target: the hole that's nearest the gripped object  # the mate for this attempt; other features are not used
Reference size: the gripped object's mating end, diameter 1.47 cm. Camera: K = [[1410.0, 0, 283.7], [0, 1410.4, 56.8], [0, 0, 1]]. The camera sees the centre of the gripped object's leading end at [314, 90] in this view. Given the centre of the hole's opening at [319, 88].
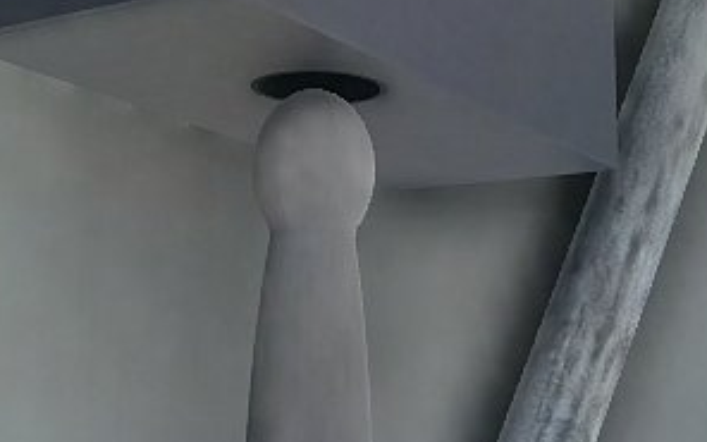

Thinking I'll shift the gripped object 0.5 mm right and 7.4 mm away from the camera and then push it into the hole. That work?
Yes. It's already straight, so go ahead.
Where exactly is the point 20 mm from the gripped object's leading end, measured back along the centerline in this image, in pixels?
[311, 255]
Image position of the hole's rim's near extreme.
[319, 72]
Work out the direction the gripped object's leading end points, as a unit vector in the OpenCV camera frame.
[0.02, -0.96, 0.27]
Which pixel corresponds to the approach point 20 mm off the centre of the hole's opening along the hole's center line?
[314, 245]
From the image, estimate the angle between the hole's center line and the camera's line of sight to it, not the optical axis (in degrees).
75.1
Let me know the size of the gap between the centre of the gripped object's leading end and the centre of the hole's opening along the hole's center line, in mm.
2.2
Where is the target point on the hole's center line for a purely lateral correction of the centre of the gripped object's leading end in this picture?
[318, 105]
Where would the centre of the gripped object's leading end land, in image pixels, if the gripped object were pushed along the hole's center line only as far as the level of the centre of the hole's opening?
[315, 72]
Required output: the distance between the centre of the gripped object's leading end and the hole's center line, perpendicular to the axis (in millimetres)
7.4
